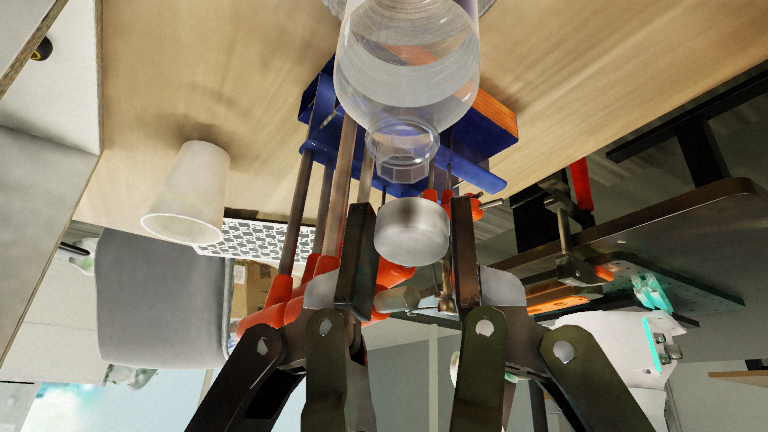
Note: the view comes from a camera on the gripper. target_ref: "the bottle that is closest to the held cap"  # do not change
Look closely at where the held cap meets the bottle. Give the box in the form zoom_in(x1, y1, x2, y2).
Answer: zoom_in(310, 110, 460, 260)
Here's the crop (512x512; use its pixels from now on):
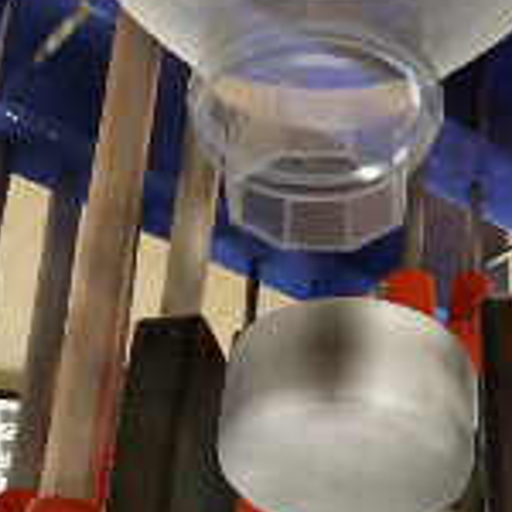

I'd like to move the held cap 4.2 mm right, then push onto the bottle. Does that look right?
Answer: No. That move goes the wrong way. Swing the held cap's rear end 10 deg away from the camera, pivoting on its leading end. Shift the held cap 4.2 mm left. Then push it straight on.

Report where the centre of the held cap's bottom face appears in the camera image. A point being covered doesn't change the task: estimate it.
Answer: (349, 379)

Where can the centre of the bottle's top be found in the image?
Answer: (316, 203)

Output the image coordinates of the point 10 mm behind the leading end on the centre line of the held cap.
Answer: (344, 458)

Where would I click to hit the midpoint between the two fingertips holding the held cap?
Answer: (347, 342)

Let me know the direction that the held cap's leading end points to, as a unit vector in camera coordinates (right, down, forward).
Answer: [0.10, -0.79, 0.60]

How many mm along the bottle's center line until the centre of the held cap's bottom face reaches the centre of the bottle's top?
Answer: 22.4 mm

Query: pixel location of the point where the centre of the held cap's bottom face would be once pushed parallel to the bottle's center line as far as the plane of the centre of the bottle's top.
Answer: (353, 202)

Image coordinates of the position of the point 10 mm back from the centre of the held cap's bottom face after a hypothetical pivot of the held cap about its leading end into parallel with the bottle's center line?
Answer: (347, 466)
